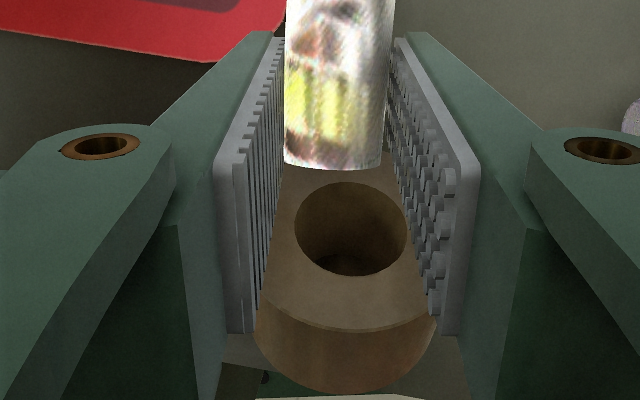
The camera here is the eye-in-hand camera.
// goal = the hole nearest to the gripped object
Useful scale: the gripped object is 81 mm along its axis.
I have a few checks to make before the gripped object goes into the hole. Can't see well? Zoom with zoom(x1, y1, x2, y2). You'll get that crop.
zoom(110, 0, 500, 390)
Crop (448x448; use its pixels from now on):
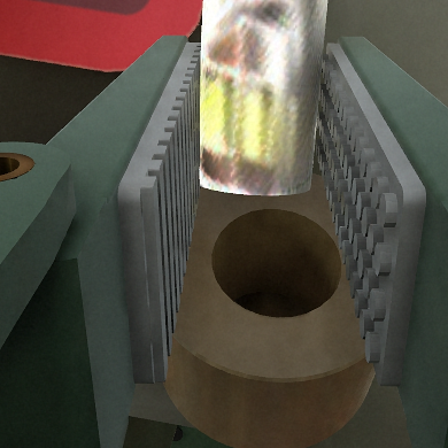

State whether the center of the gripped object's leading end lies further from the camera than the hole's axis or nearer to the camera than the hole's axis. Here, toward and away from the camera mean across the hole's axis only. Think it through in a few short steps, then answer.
Leading end at (252, 185), hole at (276, 259)
Gap along the axis ≈ 22.4 mm
Pushed straight in, it lands at (248, 259)
Its miss has a component of 2.7 px nearer to the camera
Scale that way ≈ 4.0 px/mm
Offset = 2.7 / 4.0 = 0.7 mm
So: Nearer

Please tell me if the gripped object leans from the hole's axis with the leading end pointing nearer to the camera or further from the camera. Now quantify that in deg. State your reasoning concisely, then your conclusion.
If it were straight, the gripped object would be seen about 42° from end-on
It's seen about 81° from end-on
Its rear end leans 81 - 42 = 39° further from the camera, so its leading end points nearer to the camera
So: Nearer, 39°
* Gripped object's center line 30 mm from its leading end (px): (263, 5)
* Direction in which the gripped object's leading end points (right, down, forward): [-0.06, 0.97, 0.23]
